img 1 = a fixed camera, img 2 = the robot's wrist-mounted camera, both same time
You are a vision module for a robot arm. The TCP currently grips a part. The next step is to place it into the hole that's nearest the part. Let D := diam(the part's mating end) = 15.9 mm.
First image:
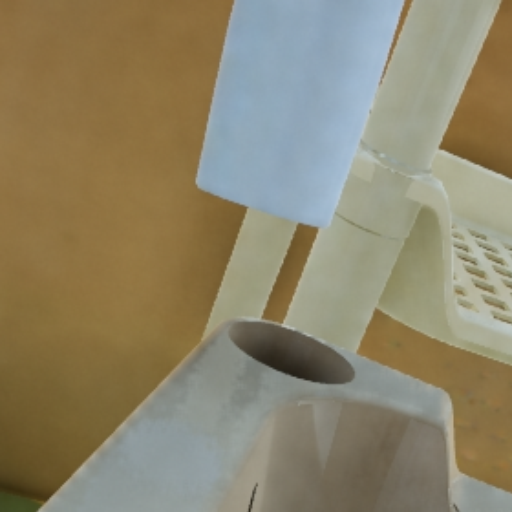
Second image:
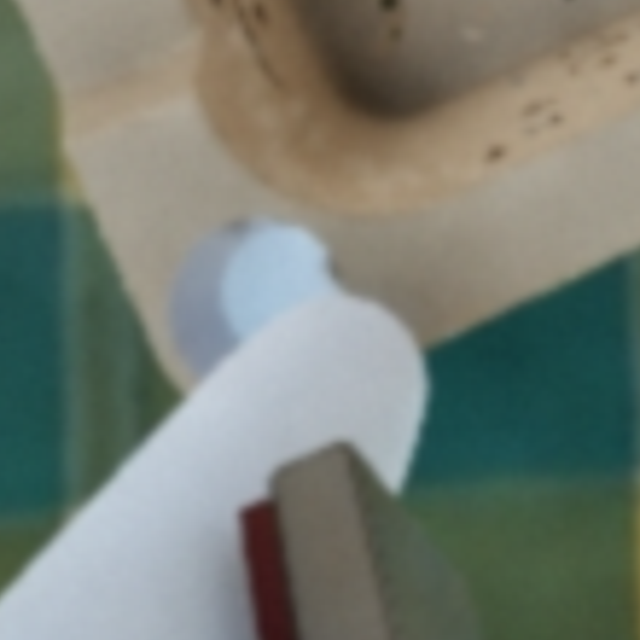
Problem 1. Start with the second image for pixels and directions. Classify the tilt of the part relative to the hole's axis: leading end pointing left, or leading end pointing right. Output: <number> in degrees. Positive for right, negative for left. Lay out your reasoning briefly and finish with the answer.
Leading end at (338, 383)
50 mm back along its center line: (211, 571)
If it were straight, that would be at (290, 444)
The difference has a component of 79.5 px left
At about 15.64 px/mm, that's 79.5 / 15.64 = 5.1 mm
Its tail end leans asin(5.1 / 50) = 6° that way, so its leading end points right
Answer: 6
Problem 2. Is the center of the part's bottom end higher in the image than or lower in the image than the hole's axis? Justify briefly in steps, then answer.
Leading end at (338, 383), hole at (257, 307)
Gap along the axis ≈ 16.8 mm
Pushed straight in, it lands at (350, 369)
Its miss has a component of 60.9 px down in the image
Scale that way ≈ 11.16 px/mm
Offset = 60.9 / 11.16 = 5.5 mm
Answer: lower
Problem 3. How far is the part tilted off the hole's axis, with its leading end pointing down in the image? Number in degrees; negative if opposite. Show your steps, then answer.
Leading end at (338, 383)
50 mm back along its center line: (211, 571)
If it were straight, that would be at (290, 444)
The difference has a component of 129.1 px down in the image
At about 16.16 px/mm, that's 129.1 / 16.16 = 8.0 mm
Its tail end leans asin(8.0 / 50) = 9° that way, so its leading end points up in the image
Answer: -9
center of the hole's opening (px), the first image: (292, 352)
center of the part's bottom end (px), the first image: (263, 207)
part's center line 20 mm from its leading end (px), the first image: (312, 31)
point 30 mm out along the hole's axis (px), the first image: (382, 127)
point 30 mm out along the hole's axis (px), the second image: (221, 325)
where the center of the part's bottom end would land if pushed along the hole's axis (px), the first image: (215, 337)
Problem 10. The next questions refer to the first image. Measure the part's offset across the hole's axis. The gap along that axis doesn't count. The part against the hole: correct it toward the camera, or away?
away
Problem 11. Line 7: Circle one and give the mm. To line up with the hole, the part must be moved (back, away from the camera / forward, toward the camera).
Back, away from the camera, 4.5 mm
